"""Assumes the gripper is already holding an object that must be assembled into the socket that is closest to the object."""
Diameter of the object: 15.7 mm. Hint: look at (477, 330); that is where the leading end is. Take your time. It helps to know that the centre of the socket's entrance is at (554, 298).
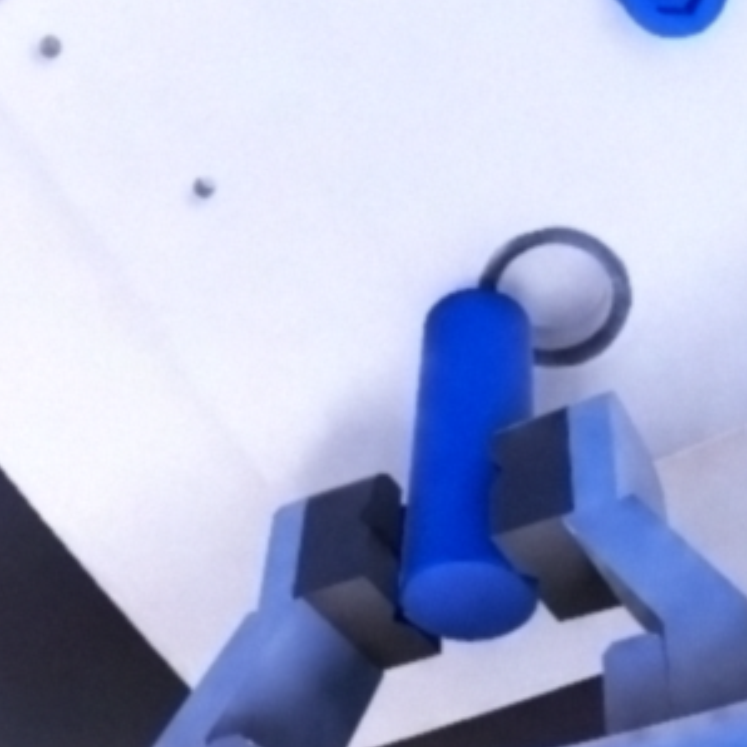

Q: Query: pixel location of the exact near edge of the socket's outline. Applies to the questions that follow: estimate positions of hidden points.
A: (551, 243)
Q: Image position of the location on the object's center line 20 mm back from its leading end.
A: (474, 424)
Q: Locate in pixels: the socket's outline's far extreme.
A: (556, 351)
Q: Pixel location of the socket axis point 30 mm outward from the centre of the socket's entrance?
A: (568, 405)
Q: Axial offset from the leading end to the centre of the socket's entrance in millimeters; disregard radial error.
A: 1.9 mm
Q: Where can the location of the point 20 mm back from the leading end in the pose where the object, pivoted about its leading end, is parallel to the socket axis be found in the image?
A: (476, 400)
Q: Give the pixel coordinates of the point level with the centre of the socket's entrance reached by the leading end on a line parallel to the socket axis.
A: (477, 324)
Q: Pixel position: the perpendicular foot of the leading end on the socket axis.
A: (555, 304)
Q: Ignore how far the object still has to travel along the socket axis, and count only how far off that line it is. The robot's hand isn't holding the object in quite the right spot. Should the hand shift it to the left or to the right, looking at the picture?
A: It should shift it to the right.
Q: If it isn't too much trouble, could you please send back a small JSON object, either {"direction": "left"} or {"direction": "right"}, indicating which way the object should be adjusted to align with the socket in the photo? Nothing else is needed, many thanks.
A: {"direction": "right"}
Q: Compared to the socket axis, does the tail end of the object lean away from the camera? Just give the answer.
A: yes
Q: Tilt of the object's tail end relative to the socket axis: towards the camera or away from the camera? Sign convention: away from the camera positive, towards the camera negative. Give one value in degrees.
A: +11
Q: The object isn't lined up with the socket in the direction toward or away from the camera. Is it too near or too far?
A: Too far
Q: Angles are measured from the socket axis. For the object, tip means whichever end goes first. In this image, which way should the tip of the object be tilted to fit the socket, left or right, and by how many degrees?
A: Left, 2 degrees
